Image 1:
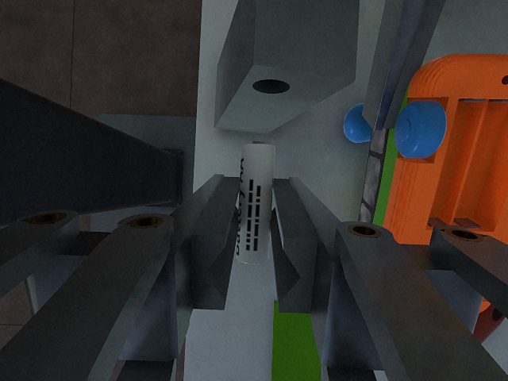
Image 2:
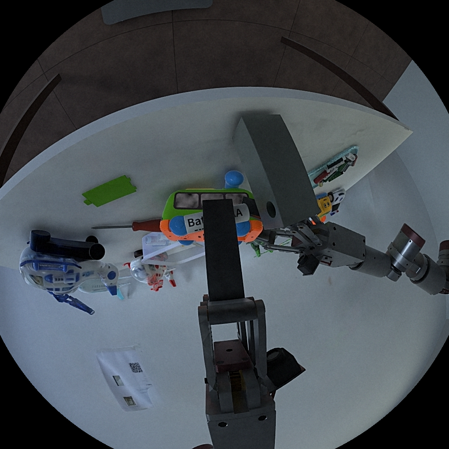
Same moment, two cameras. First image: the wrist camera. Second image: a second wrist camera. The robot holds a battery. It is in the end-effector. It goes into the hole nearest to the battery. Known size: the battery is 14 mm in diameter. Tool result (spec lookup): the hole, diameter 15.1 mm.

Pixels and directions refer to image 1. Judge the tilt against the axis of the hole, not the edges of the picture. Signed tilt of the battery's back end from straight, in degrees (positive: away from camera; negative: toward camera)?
+6°
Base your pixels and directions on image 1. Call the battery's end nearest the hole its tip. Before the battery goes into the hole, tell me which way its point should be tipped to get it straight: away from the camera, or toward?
Away
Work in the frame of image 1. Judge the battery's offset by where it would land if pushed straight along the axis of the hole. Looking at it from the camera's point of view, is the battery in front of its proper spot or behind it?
behind
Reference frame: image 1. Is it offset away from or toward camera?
Away
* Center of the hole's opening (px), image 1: [271, 87]
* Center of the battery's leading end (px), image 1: [258, 141]
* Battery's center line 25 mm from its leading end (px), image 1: [255, 201]
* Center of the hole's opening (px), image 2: [270, 209]
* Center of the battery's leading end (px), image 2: [248, 211]
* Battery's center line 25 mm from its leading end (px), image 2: [217, 218]
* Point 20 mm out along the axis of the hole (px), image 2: [250, 216]
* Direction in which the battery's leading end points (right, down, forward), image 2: [0.96, -0.21, 0.17]
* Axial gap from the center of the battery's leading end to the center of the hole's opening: 21.7 mm
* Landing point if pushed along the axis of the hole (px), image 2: [270, 204]
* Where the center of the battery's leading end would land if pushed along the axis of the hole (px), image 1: [261, 89]
